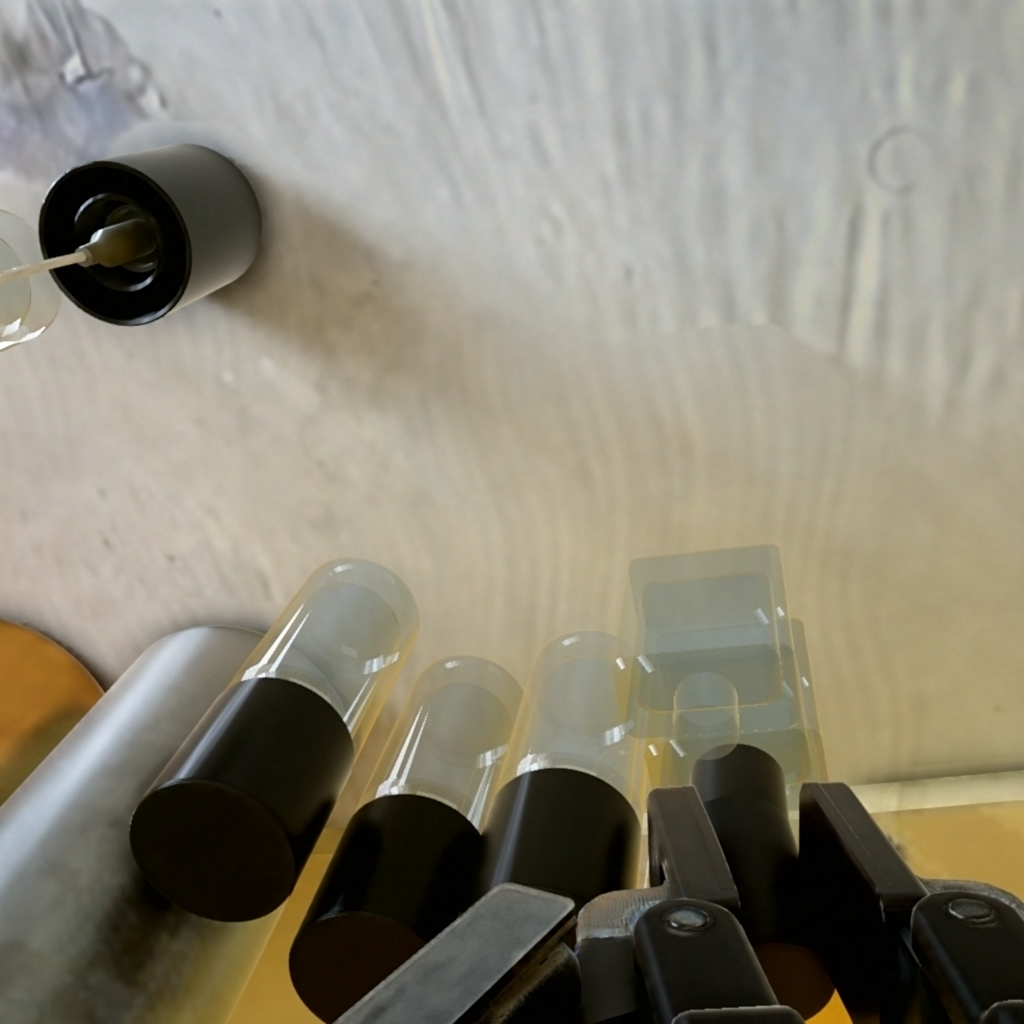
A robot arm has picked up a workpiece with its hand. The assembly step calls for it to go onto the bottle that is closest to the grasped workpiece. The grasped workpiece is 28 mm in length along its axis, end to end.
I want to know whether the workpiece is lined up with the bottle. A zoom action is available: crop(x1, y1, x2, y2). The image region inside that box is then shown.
crop(530, 600, 920, 990)
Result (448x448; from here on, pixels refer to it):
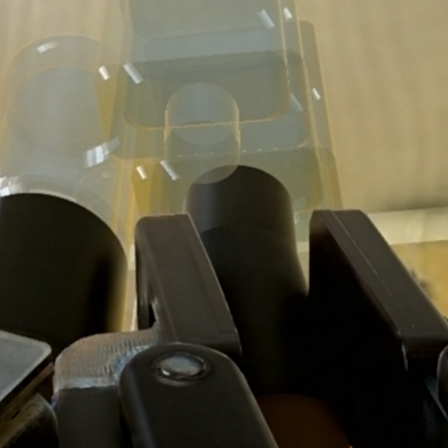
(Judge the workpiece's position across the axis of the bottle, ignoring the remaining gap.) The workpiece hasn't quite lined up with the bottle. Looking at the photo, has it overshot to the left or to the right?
It has overshot to the right.
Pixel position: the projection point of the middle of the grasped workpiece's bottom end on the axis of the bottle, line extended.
x=200, y=289
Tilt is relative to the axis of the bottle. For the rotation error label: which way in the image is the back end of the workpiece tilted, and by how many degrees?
Right, 10°
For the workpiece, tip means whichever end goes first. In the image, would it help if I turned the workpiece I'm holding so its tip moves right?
Yes
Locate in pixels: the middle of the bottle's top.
x=201, y=152
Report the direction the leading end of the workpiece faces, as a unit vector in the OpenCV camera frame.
[-0.01, -0.49, 0.87]
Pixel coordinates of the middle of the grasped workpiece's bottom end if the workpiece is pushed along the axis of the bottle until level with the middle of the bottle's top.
x=228, y=140
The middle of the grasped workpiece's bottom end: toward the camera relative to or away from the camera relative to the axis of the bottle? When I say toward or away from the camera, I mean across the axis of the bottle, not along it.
toward
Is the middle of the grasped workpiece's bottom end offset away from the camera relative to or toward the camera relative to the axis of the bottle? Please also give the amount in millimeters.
toward, 2.5 mm
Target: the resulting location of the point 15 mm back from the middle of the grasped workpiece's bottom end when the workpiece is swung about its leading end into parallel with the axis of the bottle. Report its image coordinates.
x=233, y=353
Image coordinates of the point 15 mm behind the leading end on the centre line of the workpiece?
x=253, y=363
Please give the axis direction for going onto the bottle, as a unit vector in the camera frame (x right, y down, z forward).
[0.17, -0.39, 0.90]
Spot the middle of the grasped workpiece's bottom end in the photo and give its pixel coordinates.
x=231, y=276
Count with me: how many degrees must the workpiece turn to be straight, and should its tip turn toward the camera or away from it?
7 degrees, away from the camera.
